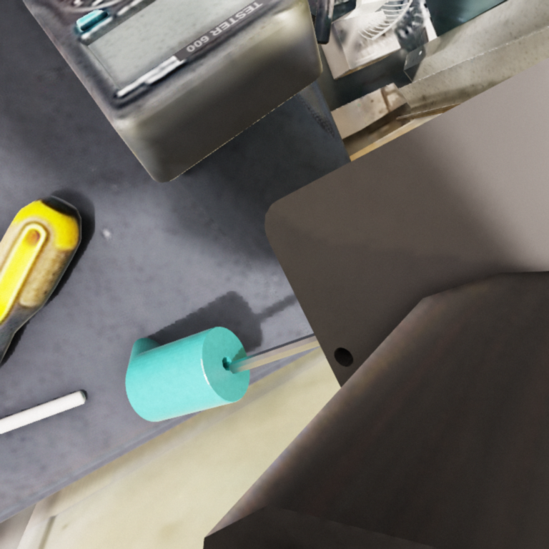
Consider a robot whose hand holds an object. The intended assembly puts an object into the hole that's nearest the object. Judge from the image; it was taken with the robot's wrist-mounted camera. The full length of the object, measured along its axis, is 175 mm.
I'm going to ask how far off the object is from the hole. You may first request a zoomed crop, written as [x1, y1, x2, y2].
[190, 320, 290, 420]
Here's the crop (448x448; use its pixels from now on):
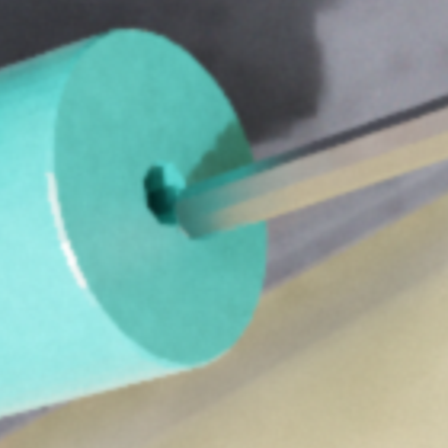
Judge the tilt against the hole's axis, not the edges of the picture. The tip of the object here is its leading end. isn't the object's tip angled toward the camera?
yes
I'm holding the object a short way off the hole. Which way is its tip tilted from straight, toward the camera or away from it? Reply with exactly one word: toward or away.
toward
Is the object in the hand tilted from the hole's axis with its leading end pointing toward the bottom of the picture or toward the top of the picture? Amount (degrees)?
2.3° down
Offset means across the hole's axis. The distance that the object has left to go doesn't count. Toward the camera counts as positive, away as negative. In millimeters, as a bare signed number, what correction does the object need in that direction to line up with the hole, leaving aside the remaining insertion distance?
1.7
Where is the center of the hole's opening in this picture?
(166, 193)
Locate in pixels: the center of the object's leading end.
(185, 216)
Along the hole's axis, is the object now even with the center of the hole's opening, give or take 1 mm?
yes
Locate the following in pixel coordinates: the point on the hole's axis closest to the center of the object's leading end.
(167, 192)
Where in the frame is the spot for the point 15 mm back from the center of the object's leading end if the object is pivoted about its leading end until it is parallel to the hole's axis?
(317, 177)
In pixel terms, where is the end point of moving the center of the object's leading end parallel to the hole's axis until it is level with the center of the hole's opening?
(184, 217)
